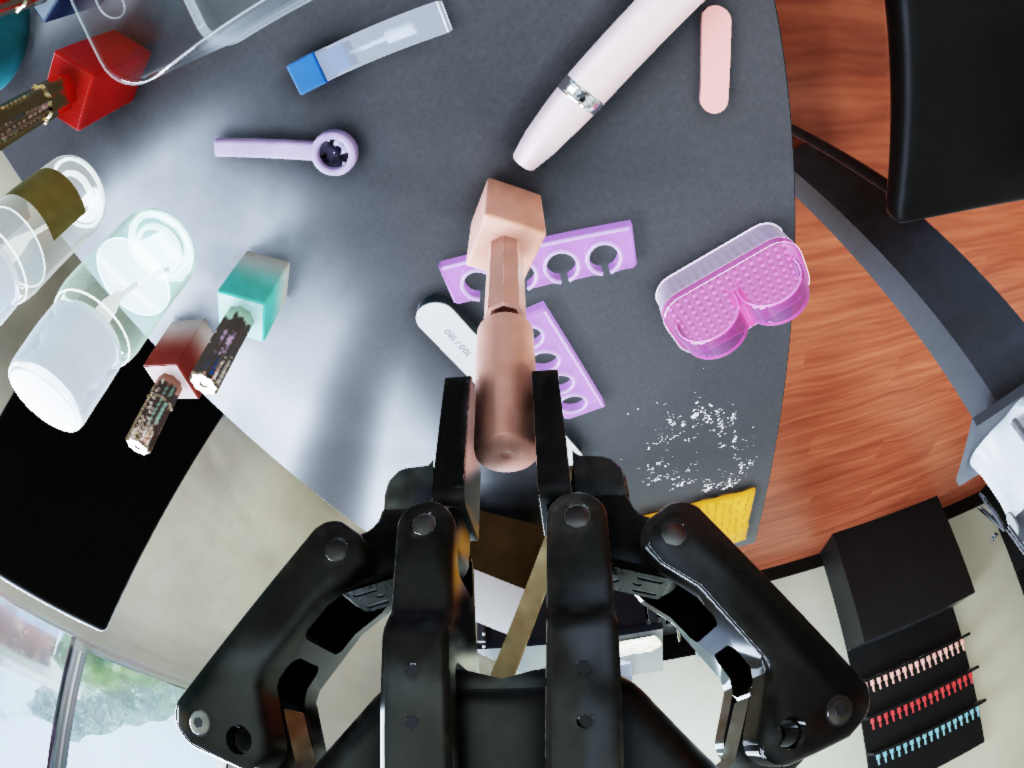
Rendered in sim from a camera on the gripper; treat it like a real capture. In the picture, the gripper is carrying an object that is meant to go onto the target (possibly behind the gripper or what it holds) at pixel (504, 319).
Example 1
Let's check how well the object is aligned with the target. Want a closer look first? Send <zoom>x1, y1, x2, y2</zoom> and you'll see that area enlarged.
<zoom>380, 210, 590, 420</zoom>
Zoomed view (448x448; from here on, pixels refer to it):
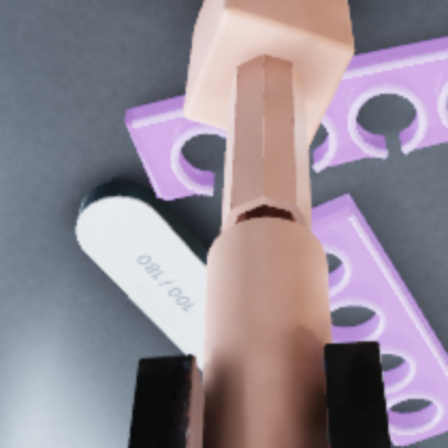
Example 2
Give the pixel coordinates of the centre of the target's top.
(266, 232)
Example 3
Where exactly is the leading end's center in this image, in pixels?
(266, 265)
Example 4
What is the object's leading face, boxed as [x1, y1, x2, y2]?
[206, 217, 326, 310]
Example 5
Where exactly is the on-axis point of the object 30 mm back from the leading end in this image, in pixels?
(269, 414)
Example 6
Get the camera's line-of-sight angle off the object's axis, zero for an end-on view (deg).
39 degrees
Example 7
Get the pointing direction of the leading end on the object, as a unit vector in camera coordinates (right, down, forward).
[-0.02, -0.71, 0.70]
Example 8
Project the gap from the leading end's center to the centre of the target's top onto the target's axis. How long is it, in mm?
5 mm
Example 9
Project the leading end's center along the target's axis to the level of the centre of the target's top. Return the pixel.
(267, 244)
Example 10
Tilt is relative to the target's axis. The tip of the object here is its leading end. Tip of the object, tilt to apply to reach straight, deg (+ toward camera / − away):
2°
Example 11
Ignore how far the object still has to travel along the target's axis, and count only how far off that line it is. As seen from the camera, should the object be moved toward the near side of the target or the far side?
near
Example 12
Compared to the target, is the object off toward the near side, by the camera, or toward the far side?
Toward the far side, 2 mm.
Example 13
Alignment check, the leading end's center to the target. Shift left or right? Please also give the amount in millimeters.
0 mm
